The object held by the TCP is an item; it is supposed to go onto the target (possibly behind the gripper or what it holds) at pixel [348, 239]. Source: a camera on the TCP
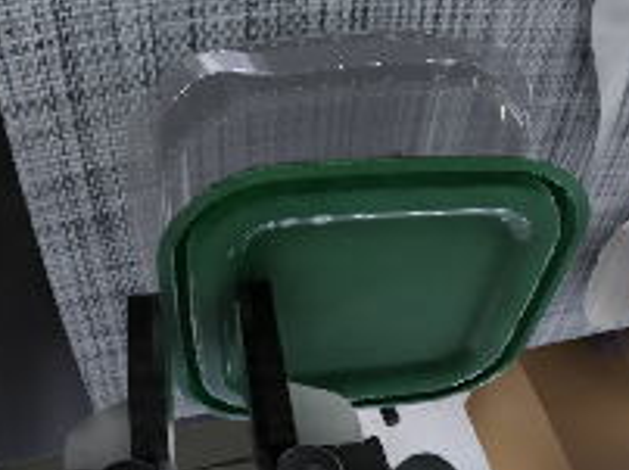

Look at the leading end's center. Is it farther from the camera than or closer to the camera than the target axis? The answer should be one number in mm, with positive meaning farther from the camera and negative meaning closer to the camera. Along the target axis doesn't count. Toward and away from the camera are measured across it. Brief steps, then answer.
Leading end at (366, 296), target at (348, 239)
Gap along the axis ≈ 11.7 mm
Pushed straight on, it lands at (350, 259)
Its miss has a component of 18.5 px farther from the camera
Scale that way ≈ 2.77 px/mm
Offset = 18.5 / 2.77 = 6.7 mm
Final answer: 6.7
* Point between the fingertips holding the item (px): (201, 314)
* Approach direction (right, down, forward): [-0.25, -0.79, 0.57]
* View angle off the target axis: 50 deg
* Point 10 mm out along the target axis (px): (362, 271)
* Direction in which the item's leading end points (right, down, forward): [-0.13, -0.83, 0.55]
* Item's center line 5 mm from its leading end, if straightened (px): (373, 313)
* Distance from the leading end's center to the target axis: 6.8 mm
